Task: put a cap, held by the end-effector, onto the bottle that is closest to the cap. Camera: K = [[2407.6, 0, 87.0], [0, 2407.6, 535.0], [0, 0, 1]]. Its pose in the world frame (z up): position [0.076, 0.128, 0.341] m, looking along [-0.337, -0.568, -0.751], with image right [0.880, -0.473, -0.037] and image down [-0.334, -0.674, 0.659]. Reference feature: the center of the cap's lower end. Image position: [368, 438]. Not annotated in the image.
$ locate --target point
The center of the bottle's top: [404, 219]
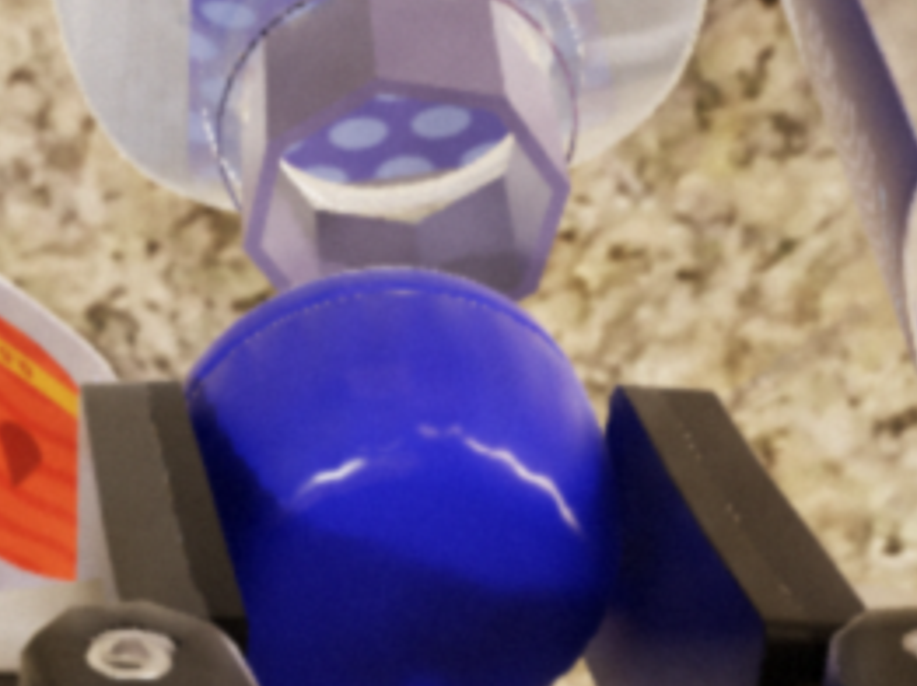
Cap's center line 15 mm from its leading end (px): [399, 563]
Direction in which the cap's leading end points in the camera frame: [-0.05, -0.61, 0.79]
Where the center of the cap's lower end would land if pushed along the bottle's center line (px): [353, 250]
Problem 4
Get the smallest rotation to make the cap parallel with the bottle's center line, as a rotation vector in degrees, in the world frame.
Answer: [1, -6, 0]
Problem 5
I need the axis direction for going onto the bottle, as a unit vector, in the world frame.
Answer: [0.00, 0.00, -1.00]
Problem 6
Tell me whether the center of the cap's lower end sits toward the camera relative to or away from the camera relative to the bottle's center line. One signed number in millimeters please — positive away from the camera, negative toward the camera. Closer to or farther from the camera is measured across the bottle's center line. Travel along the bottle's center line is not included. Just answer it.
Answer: 2.4
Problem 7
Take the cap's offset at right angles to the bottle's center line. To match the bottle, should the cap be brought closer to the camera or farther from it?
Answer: Closer
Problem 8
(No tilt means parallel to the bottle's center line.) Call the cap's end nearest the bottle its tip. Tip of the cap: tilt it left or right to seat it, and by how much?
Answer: Right by 5.4°
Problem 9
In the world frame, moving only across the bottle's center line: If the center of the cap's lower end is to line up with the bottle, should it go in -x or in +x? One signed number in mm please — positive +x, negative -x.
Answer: 4.9
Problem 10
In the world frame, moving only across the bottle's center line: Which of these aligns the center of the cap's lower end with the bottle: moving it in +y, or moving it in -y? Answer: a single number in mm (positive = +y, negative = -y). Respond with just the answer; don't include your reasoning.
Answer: 0.9
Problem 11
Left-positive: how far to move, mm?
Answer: -4.3 mm
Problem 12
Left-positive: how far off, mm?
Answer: 4.3 mm
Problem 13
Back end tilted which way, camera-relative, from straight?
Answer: Toward the camera.
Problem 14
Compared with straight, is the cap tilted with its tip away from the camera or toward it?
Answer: It's tilted with its tip away from the camera.
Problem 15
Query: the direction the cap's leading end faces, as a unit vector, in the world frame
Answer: [-0.11, -0.02, -0.99]
